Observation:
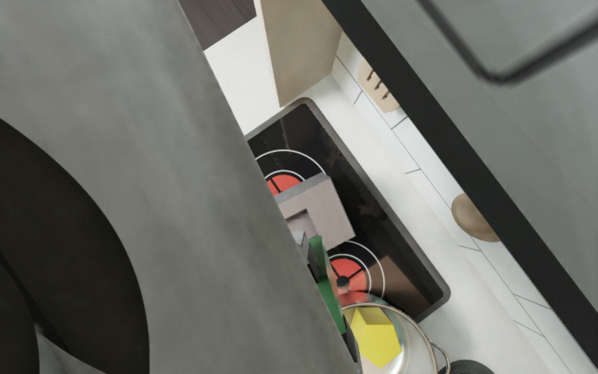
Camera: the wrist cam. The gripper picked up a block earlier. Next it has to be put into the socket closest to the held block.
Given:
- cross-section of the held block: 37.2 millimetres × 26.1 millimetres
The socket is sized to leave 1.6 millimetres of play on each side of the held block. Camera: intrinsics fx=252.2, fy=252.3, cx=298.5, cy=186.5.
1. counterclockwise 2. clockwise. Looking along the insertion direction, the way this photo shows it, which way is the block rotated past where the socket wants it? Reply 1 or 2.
2

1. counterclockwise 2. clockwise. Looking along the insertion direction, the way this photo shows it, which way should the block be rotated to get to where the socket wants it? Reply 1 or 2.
1

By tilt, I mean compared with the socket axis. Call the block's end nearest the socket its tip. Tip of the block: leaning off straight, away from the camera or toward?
Away

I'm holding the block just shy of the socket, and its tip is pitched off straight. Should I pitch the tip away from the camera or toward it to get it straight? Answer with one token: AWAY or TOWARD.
TOWARD

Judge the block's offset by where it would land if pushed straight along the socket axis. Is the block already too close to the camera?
Yes

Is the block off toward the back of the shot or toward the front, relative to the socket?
Toward the front

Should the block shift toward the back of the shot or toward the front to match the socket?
Toward the back

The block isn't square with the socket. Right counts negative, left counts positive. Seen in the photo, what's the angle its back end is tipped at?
11°

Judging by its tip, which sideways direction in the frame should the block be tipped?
Left

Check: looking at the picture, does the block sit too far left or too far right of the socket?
Too far left

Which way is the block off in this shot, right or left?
It's off to the left.
